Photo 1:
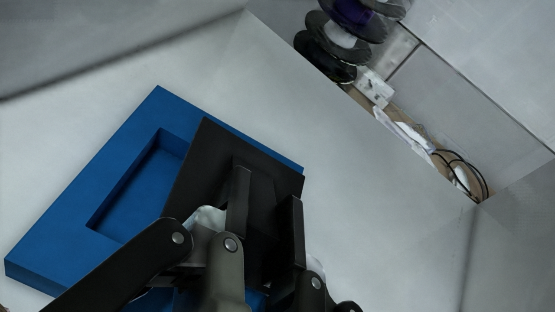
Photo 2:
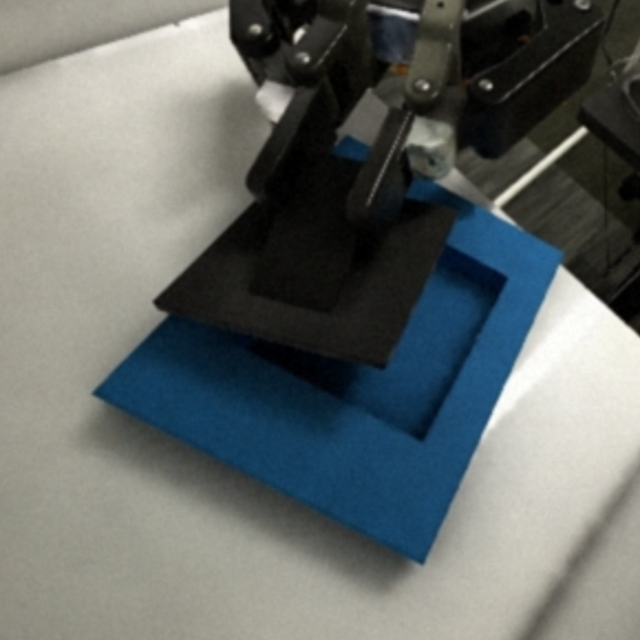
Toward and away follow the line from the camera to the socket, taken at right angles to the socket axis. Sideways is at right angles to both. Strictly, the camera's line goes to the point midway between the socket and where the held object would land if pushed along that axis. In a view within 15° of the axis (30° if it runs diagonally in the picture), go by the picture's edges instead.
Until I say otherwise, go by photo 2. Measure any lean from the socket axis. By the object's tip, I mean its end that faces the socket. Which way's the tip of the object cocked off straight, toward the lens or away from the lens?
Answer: Toward
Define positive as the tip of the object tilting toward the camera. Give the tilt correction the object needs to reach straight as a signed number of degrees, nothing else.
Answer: -15
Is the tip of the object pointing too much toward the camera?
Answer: Yes
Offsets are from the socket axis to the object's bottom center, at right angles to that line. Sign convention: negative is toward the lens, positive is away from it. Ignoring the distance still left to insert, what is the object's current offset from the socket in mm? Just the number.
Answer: 11
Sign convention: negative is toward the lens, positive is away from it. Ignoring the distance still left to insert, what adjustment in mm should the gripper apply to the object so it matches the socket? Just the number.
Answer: -11
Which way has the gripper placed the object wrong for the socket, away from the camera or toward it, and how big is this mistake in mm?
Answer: Away from the camera, 11 mm.
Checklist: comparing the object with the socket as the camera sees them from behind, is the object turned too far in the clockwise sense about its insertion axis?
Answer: No
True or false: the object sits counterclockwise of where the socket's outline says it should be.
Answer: True.
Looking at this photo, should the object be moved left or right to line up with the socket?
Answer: It should be moved right.
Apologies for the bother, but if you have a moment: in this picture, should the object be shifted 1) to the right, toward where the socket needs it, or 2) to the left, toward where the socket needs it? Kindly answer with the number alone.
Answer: 1
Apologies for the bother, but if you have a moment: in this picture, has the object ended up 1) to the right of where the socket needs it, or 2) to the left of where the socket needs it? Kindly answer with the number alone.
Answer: 2
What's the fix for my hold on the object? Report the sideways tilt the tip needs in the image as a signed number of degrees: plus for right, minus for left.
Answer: -6°
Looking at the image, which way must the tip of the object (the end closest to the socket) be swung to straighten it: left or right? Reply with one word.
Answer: left
